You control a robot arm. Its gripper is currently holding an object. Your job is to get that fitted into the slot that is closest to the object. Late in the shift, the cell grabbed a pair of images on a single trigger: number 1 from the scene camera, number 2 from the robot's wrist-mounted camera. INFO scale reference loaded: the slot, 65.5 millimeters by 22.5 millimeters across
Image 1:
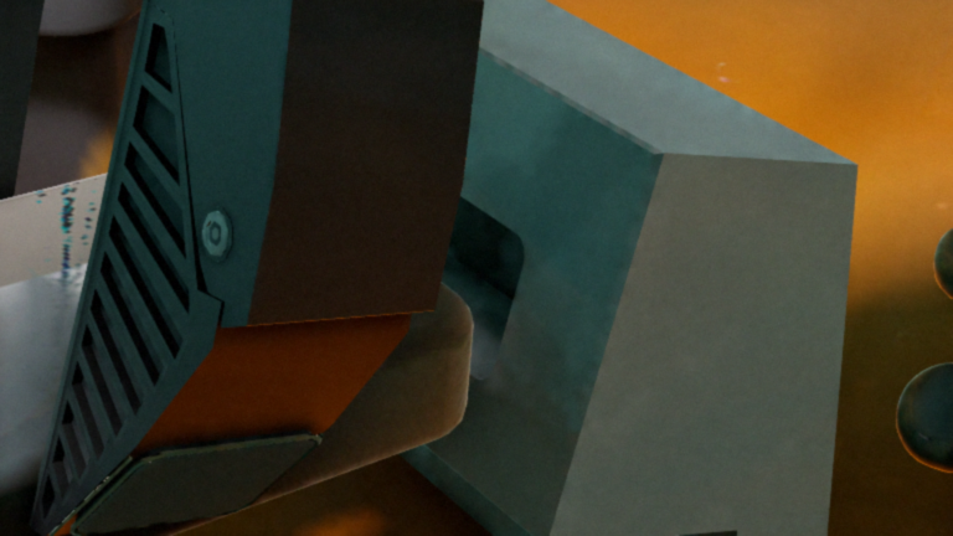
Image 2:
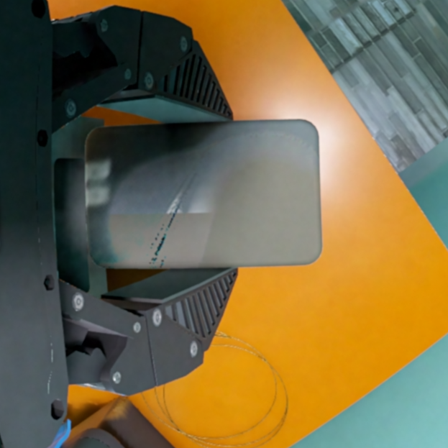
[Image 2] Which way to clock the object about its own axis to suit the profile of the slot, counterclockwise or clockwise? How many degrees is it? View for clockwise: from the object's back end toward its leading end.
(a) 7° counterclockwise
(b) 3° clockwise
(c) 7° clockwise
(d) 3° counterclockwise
d
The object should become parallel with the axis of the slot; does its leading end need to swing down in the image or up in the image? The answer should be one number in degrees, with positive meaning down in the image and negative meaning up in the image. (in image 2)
-5
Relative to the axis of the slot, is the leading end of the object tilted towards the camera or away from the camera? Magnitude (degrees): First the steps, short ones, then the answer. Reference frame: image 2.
If it were straight, the object would be seen about 49° from end-on
It's seen about 64° from end-on
Its back end leans 64 - 49 = 15° away from the camera, so its leading end points towards the camera
So: towards, 15°
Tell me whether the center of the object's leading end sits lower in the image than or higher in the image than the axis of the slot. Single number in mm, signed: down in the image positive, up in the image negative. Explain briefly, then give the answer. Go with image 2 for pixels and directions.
Leading end at x=91, y=197, slot at x=71, y=229
Gap along the axis ≈ 13.4 mm
Pushed straight in, it lands at x=71, y=196
Its miss has a component of 33.1 px up in the image
Scale that way ≈ 2.17 px/mm
Offset = 33.1 / 2.17 = 15.3 mm
So: -15.3
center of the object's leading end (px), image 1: x=363, y=271
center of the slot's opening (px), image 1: x=384, y=226
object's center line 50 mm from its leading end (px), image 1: x=46, y=368
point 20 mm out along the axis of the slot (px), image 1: x=273, y=223
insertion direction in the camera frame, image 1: [0.79, 0.01, 0.62]
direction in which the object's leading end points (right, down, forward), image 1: [0.80, -0.25, 0.55]
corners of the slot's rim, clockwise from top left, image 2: x=54, y=158, x=85, y=158, x=90, y=292, x=61, y=303
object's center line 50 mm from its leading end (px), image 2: x=194, y=195
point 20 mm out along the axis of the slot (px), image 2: x=102, y=232
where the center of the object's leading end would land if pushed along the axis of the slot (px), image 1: x=438, y=272
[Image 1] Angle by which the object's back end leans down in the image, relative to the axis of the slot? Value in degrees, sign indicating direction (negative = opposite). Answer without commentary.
15
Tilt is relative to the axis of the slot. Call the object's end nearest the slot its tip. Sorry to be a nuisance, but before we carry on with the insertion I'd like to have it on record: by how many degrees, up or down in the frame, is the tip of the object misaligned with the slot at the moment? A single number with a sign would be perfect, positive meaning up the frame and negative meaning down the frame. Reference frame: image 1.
+15°
